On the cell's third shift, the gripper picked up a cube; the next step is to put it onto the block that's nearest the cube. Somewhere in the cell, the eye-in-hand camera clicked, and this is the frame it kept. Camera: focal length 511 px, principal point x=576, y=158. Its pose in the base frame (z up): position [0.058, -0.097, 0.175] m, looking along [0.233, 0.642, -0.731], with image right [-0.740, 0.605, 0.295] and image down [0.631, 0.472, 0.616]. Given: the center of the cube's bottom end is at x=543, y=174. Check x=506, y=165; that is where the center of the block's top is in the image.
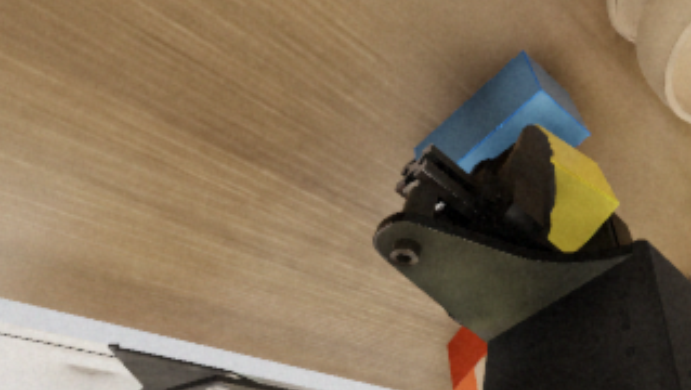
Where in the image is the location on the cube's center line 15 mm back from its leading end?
x=550, y=194
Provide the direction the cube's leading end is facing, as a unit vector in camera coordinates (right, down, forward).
[-0.21, -0.43, 0.88]
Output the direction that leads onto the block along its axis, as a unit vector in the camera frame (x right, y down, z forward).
[-0.30, -0.62, 0.73]
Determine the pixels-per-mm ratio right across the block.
2.7
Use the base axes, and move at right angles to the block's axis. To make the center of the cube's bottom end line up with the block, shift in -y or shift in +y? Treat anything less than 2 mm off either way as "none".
-y
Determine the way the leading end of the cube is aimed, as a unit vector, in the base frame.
[0.09, 0.23, -0.97]
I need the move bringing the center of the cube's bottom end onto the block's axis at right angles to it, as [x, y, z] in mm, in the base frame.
[9.4, -7.3, 0.0]
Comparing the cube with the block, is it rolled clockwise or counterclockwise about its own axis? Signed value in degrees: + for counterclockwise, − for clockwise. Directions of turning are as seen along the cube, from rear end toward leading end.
10
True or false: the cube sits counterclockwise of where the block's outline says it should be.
True.
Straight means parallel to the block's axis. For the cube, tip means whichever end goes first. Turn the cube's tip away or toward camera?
toward
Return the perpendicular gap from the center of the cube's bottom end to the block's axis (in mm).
11.9 mm
